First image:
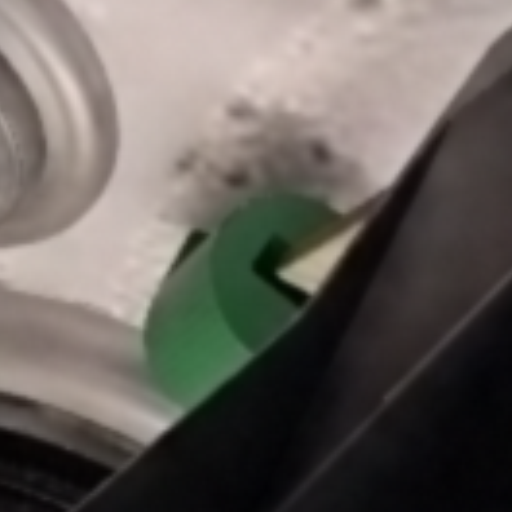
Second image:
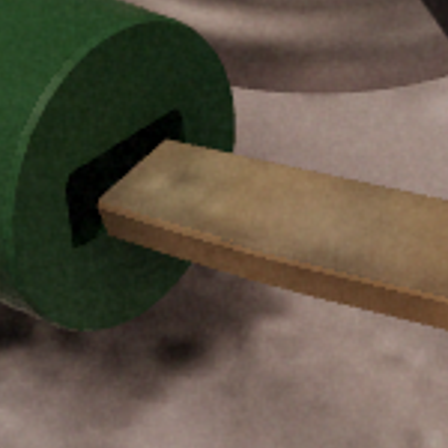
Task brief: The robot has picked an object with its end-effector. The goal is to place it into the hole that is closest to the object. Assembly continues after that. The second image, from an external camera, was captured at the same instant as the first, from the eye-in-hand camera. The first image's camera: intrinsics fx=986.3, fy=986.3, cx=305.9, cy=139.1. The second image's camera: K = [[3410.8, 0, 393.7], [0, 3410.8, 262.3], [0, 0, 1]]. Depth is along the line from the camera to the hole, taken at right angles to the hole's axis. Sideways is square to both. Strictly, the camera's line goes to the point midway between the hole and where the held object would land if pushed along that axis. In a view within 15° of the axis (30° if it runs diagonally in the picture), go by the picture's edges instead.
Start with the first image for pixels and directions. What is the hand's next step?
Tilt the object's tail end 3 degrees up in the image and 8 degrees away from the camera, pivoting on its leading end. Turn it 10 degrees clockwise, as seen from its tail end. Then guide it straight in.
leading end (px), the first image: [308, 279]
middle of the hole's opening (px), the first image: [300, 281]
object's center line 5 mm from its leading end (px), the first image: [325, 270]
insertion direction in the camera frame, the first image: [-0.43, 0.43, 0.79]
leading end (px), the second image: [138, 185]
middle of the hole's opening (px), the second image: [127, 177]
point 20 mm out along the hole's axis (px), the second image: [360, 269]
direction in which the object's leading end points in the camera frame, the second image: [-0.75, -0.18, 0.64]
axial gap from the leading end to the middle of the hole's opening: 1.4 mm
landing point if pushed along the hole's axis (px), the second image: [123, 179]
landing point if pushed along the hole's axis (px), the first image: [303, 283]

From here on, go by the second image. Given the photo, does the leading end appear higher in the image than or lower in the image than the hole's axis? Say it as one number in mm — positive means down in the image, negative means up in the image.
0.2
